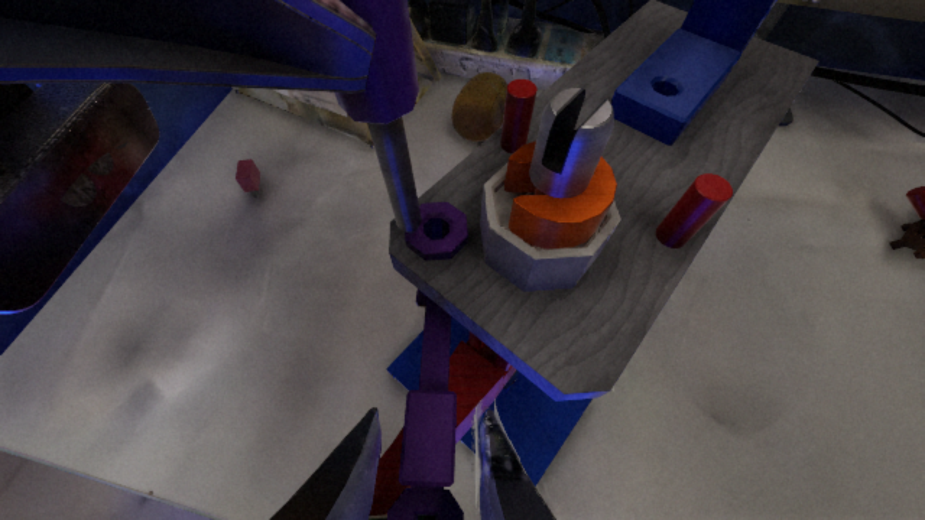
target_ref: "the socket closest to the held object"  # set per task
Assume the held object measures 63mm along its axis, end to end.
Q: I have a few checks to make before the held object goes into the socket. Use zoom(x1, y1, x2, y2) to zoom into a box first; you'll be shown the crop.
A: zoom(320, 140, 470, 290)
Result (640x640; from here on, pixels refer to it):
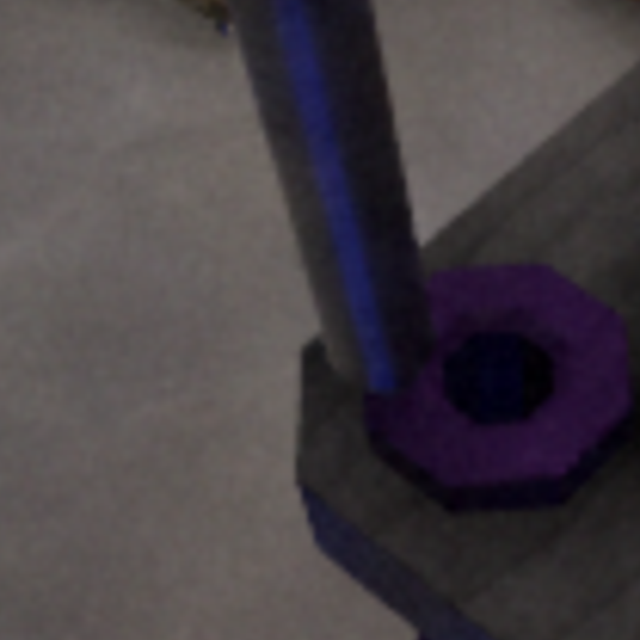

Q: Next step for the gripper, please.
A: Move the held object 7.3 mm to the right. Then push it straight in.

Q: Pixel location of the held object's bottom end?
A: [388, 374]

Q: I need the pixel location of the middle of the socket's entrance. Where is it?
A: [497, 367]

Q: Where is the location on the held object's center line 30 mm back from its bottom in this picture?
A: [306, 31]

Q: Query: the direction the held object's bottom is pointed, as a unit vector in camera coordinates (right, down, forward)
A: [0.02, 0.50, 0.86]

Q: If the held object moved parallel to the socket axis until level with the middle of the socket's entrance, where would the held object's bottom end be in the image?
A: [391, 384]

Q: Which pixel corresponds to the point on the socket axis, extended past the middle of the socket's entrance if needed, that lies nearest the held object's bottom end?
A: [496, 356]

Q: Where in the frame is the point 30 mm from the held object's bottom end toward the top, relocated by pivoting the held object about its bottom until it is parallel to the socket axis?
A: [319, 33]

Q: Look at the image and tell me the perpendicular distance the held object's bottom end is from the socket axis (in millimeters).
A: 7.3 mm
